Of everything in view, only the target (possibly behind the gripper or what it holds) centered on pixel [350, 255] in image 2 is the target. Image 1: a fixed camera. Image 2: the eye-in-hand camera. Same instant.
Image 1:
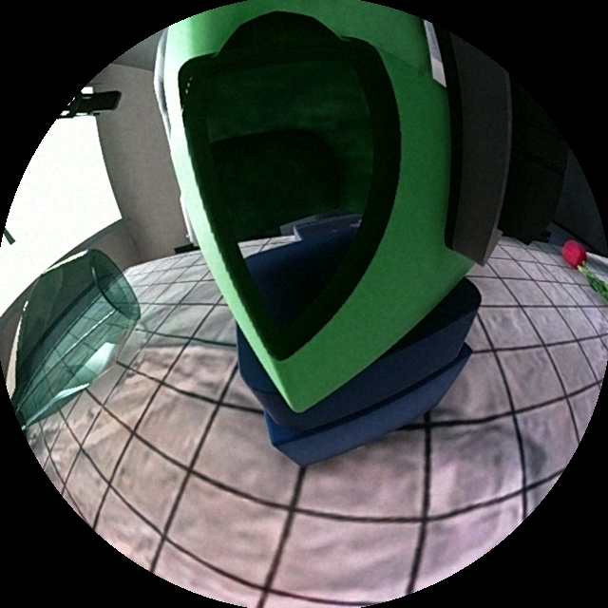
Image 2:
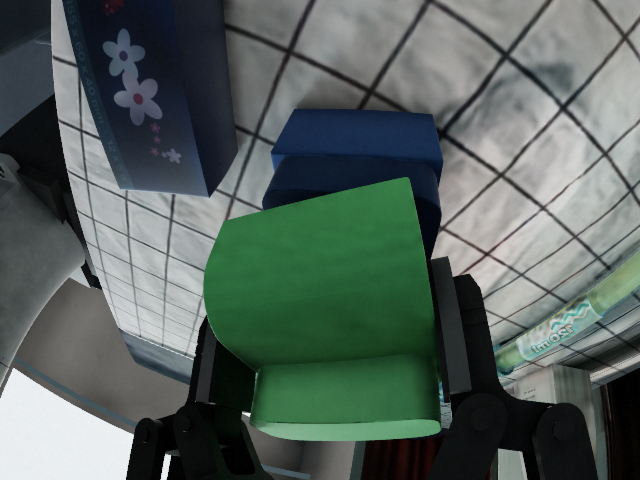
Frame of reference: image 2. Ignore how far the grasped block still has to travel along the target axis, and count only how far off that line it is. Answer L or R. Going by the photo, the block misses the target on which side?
L
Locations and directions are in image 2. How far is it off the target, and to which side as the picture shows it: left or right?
3.7 mm to the left
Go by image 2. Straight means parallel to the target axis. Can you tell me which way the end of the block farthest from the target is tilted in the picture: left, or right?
Right
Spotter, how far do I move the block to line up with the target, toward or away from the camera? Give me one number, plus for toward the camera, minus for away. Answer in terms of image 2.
+0.9 mm
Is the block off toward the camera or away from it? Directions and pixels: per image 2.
away
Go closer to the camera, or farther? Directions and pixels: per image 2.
Closer.
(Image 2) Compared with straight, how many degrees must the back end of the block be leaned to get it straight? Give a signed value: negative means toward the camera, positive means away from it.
+3°
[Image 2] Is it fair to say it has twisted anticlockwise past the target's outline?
Yes
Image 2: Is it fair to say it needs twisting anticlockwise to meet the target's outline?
No
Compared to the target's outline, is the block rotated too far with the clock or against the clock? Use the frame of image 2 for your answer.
against
